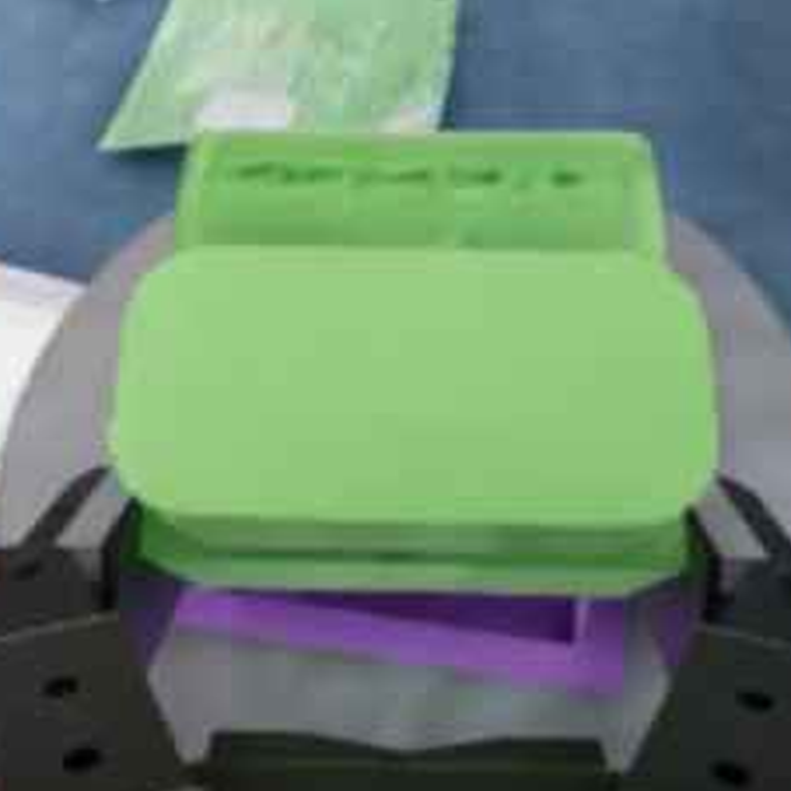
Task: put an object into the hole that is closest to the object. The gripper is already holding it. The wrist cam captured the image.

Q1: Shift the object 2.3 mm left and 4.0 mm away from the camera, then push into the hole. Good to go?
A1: No. Tilt the object's top 15.1° away from the camera, pivoting on its leading end. Twist it 7.9° clockwise, as seen from its top. Then make that move, and push it straight in.

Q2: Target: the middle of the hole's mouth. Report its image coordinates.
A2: [406, 429]

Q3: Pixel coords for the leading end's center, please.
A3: [415, 384]

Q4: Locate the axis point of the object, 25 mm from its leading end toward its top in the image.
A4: [415, 334]

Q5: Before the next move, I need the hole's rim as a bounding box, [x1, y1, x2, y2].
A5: [172, 263, 607, 647]

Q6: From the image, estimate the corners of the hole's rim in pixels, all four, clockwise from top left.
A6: [271, 263], [607, 297], [584, 647], [172, 584]

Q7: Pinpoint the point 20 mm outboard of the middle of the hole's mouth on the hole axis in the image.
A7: [399, 370]

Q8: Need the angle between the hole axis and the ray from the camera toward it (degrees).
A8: 28.7

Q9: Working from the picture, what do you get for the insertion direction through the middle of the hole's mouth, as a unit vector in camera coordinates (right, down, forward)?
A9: [0.06, 0.60, 0.80]

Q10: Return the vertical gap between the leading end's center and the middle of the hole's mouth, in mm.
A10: 21.7

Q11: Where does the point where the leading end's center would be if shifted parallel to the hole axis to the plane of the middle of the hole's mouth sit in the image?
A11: [421, 448]

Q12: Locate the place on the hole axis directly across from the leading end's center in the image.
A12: [398, 365]
